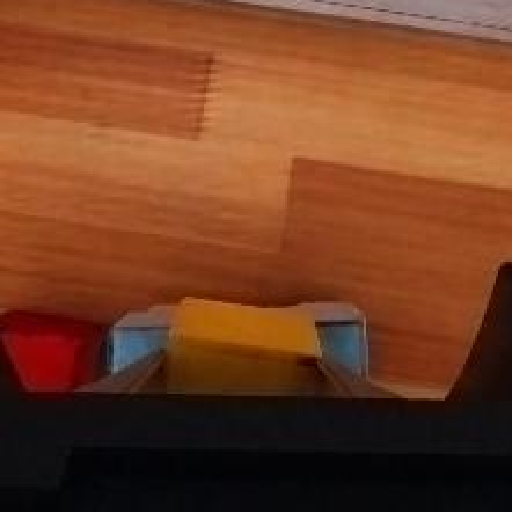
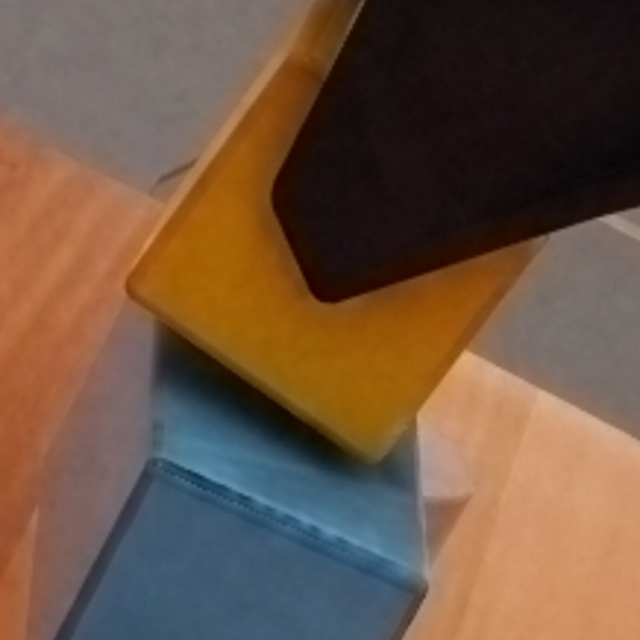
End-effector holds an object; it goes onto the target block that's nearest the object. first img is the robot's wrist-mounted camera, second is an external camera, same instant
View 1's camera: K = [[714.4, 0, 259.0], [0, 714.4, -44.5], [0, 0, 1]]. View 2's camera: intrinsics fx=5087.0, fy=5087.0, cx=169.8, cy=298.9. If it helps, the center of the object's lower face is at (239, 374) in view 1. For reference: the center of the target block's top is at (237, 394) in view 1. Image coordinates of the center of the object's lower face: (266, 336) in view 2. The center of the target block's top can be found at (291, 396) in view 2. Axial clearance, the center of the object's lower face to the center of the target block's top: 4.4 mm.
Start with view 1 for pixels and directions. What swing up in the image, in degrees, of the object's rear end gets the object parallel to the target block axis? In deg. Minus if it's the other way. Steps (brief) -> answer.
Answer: Leading end at (239, 374)
10 mm back along its center line: (238, 391)
If it were straight, that would be at (238, 384)
The difference has a component of 7.8 px down in the image
At about 5.47 px/mm, that's 7.8 / 5.47 = 1.4 mm
Its rear end leans asin(1.4 / 10) = 8° that way, so its leading end points up in the image
Final answer: 8
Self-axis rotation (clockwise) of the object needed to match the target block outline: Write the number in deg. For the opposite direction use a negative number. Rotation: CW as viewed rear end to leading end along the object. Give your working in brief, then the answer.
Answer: Across its leading end, its midline runs from (173, 364) to (305, 383)
Matched to the target block, that would run from (172, 376) to (306, 372)
So it's rolled about 9° clockwise
Final answer: -9
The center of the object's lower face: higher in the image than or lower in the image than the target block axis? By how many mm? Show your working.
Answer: Leading end at (239, 374), target block at (237, 394)
Gap along the axis ≈ 4.4 mm
Pushed straight on, it lands at (239, 370)
Its miss has a component of 24.4 px up in the image
Scale that way ≈ 5.02 px/mm
Offset = 24.4 / 5.02 = 4.9 mm
Final answer: 4.9 mm higher
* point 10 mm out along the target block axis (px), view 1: (236, 405)
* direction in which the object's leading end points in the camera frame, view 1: [0.00, 0.20, 0.98]
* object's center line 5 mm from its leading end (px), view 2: (295, 296)
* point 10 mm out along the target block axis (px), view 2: (337, 309)
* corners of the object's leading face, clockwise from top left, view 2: (165, 204), (407, 376), (372, 474), (115, 293)
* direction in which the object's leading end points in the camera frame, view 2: [-0.56, 0.76, 0.33]
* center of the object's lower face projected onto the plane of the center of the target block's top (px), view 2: (246, 373)
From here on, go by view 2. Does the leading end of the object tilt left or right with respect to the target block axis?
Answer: left
